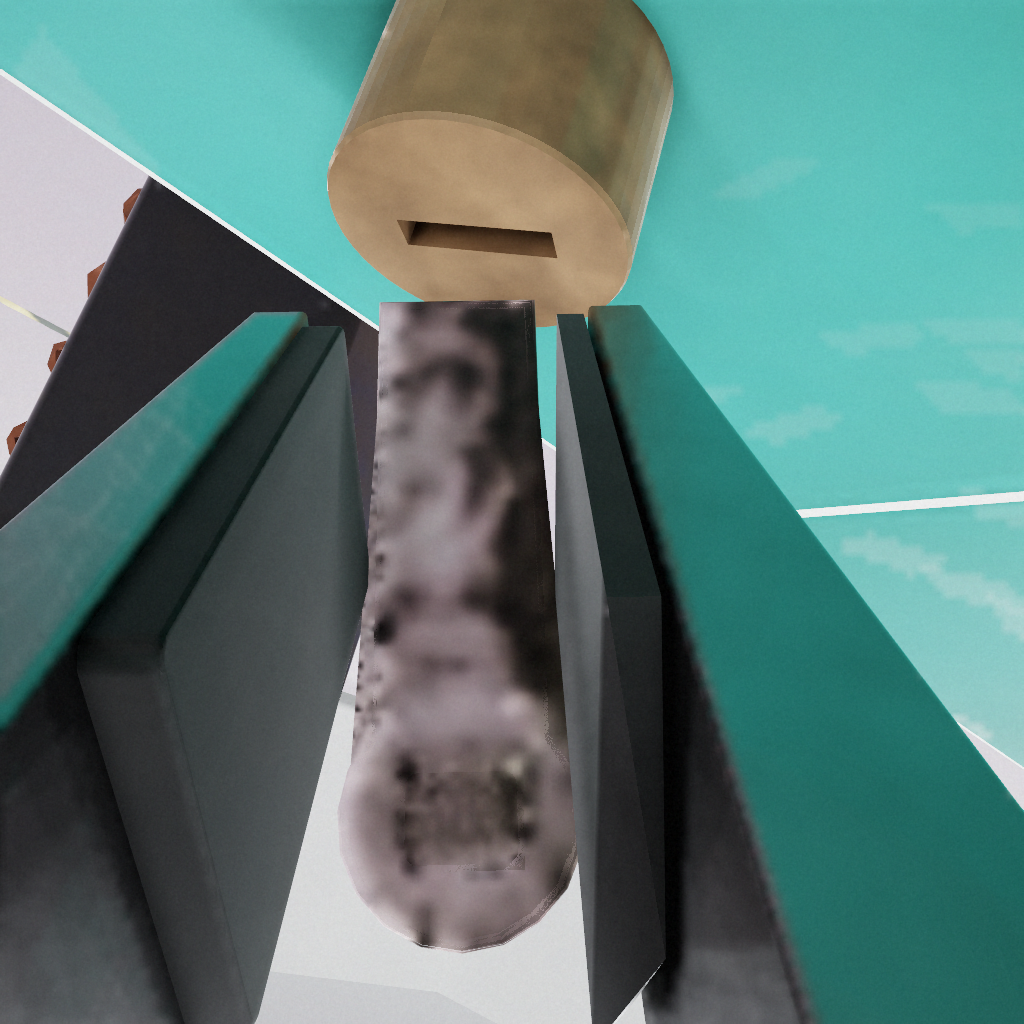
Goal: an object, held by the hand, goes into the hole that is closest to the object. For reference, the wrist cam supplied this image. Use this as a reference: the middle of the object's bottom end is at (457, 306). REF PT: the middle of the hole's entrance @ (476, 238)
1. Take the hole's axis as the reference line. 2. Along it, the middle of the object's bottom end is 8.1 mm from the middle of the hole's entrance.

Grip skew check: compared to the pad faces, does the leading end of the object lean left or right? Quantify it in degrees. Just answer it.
Left, 0.4 deg
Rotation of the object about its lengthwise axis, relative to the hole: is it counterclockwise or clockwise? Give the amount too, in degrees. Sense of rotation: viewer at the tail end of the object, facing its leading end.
Clockwise, 12.8 deg
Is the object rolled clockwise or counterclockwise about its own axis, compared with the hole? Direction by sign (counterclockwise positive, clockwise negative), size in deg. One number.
-12.8
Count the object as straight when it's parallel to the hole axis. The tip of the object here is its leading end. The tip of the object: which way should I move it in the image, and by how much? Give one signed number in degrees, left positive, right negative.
-16.6°
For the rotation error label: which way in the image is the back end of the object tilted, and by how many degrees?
Right, 16.6°
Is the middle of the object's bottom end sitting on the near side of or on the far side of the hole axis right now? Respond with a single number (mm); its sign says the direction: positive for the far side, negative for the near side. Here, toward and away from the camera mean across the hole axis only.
0
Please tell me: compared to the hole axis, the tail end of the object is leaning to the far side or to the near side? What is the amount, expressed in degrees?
Far side, 0.6 deg
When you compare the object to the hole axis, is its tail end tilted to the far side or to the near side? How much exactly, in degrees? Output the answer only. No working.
Far side, 0.6 deg
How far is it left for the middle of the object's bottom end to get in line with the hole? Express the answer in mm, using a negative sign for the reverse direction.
0
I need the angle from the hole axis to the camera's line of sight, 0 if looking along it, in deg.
55.3 deg
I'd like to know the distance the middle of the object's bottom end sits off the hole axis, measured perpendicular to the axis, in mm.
1 mm
